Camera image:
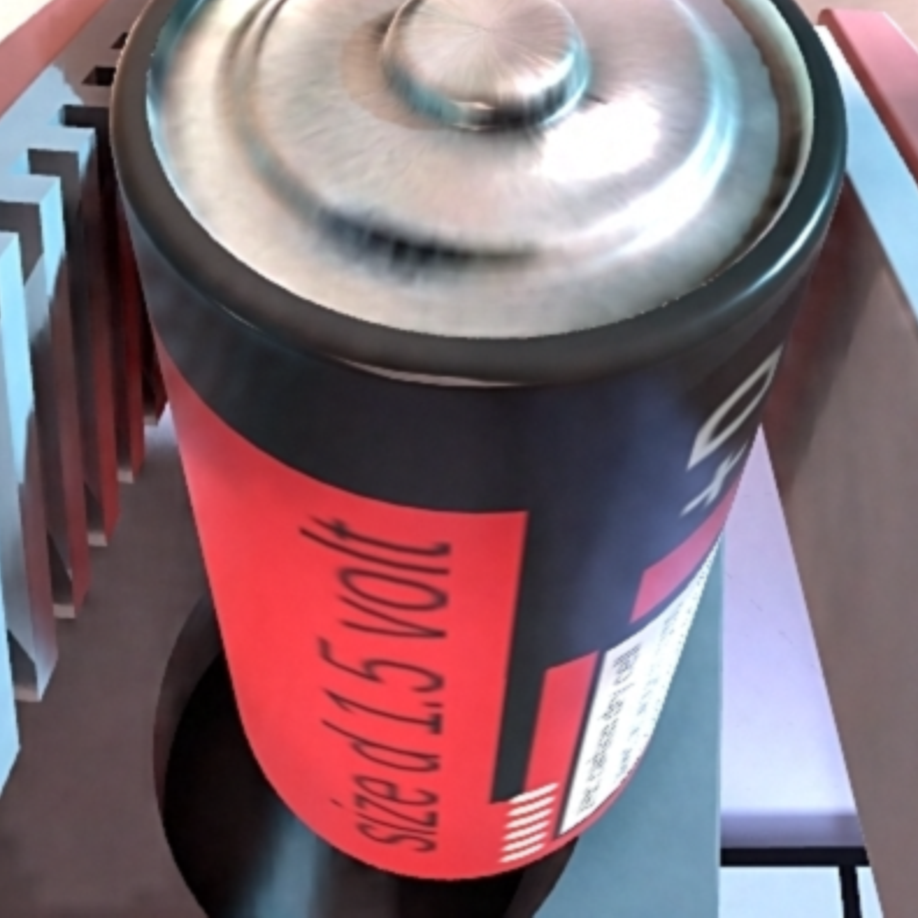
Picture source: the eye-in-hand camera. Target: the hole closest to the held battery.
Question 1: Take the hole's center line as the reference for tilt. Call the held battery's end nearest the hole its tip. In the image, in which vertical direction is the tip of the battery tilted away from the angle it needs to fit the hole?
Down

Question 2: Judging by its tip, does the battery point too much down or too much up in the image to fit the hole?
down

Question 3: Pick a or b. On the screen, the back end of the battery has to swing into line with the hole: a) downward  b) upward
a

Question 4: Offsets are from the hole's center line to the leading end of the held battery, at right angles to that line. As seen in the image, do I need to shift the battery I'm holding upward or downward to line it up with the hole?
downward

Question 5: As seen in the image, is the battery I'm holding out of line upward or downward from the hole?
upward

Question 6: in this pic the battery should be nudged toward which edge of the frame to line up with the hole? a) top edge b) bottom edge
b

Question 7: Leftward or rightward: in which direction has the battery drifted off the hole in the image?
Rightward

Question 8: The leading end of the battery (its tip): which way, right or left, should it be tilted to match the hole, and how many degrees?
Left, 7°
